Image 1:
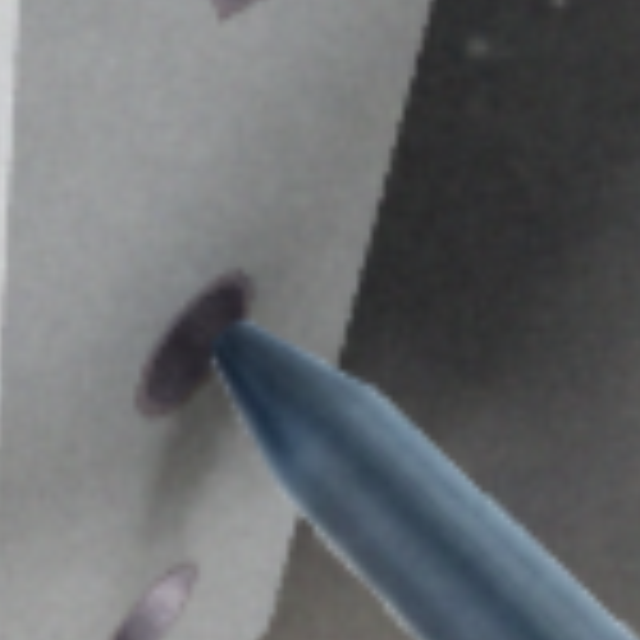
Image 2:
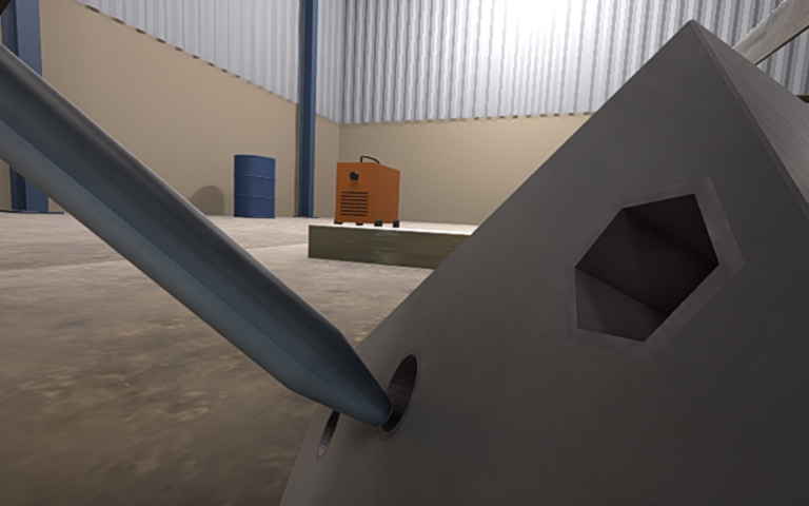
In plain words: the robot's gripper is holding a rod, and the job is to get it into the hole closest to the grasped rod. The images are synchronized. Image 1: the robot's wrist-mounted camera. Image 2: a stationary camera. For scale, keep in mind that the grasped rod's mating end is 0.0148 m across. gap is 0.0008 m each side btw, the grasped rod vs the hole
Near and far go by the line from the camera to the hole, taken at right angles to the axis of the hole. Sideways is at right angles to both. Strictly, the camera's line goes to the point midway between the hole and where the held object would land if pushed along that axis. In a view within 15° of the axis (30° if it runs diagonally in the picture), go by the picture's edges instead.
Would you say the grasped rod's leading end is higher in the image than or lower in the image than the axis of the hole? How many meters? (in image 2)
0.005 m lower

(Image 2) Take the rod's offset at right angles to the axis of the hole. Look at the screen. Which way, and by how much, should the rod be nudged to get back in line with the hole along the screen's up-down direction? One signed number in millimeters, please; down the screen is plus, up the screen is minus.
-5 mm

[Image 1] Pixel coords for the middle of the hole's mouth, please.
(196, 345)

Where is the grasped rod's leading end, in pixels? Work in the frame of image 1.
(227, 338)

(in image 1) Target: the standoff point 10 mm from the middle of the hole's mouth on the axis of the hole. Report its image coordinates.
(262, 395)

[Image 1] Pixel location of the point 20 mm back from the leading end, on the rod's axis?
(333, 445)

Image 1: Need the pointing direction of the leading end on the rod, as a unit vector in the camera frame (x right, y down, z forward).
[-0.61, -0.46, 0.64]

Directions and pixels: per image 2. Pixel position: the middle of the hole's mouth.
(398, 391)

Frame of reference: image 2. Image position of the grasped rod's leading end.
(385, 416)

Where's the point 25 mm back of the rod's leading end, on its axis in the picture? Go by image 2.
(292, 339)

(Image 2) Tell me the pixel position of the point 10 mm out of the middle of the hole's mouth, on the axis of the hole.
(355, 374)

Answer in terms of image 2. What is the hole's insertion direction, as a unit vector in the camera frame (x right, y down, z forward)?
[0.88, 0.43, 0.19]

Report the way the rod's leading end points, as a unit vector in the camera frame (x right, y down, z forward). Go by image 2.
[0.74, 0.67, 0.13]

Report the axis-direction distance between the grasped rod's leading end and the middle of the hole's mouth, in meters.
0.001

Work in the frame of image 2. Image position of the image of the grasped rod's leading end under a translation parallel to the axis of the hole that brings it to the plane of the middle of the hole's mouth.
(388, 417)

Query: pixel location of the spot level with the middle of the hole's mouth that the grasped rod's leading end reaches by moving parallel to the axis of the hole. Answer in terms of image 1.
(223, 334)

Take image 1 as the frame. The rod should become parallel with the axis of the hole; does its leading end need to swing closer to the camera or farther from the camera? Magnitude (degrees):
14.6° closer

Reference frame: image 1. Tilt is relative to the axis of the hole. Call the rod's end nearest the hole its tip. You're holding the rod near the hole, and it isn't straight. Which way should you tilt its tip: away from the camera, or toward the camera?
toward

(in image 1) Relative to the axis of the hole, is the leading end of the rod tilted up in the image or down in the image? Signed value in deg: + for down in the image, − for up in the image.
-7.2
